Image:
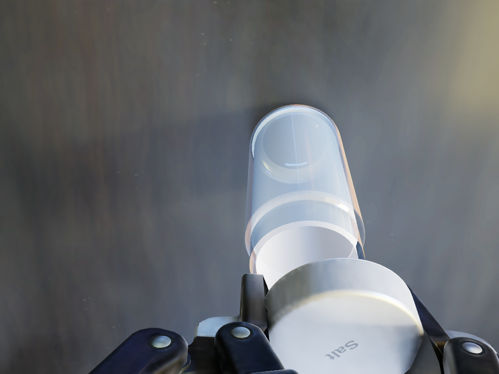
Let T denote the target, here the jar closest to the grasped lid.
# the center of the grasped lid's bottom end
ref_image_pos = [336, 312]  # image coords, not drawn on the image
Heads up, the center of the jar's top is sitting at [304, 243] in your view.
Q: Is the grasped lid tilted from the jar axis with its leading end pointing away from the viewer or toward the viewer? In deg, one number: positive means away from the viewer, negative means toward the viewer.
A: 0
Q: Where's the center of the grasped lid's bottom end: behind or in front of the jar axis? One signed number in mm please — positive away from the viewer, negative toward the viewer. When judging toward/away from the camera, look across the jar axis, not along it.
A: -2.4
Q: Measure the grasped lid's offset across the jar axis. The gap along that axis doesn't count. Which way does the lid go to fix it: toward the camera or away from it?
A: Away from the camera, 2.4 mm.
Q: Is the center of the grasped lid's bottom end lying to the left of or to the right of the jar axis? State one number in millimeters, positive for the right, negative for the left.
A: 7.3
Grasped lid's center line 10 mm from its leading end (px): [340, 340]
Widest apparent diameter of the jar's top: 118 px
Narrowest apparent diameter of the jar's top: 89 px
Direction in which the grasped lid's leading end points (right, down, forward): [0.02, -0.57, 0.82]
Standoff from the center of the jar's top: 34.8 mm
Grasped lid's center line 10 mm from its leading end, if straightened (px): [340, 340]
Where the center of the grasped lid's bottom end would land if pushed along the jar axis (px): [324, 236]
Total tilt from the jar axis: 1°
